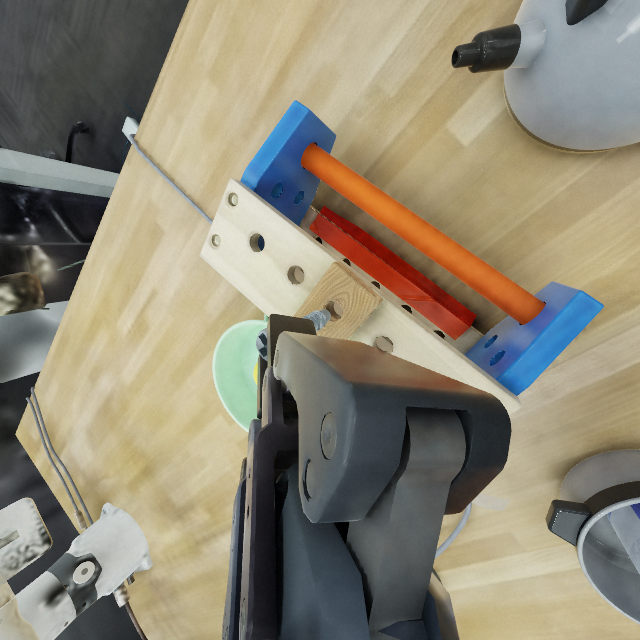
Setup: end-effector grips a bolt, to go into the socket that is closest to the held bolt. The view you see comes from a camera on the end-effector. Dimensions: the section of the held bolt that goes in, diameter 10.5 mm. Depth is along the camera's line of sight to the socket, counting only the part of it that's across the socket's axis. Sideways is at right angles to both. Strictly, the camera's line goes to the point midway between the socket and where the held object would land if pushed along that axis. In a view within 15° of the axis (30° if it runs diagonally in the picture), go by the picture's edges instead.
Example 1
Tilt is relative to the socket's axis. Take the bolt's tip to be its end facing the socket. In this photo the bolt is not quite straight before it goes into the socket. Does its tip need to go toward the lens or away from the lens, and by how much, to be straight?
Away from the lens, 10°

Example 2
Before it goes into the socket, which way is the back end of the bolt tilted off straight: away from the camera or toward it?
The back end is tilted 10° away from the camera.

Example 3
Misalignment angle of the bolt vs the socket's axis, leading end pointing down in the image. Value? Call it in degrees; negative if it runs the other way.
-1

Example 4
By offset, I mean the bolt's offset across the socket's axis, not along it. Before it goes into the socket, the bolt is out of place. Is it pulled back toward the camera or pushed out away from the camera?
Pulled back

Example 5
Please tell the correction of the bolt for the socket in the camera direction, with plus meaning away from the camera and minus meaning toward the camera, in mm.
+1.7 mm

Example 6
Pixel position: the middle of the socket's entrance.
(332, 311)

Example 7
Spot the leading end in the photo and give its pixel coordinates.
(325, 315)

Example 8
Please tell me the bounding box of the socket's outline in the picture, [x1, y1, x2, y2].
[323, 301, 342, 320]

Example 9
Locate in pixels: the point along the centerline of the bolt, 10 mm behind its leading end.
(316, 320)

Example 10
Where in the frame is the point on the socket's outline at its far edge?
(324, 315)

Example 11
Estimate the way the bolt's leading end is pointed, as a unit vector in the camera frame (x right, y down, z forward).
[0.53, -0.32, 0.78]

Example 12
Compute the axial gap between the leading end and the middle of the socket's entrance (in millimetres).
15.5

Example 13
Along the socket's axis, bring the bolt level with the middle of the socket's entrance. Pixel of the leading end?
(334, 310)

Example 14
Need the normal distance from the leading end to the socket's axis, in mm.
1.7
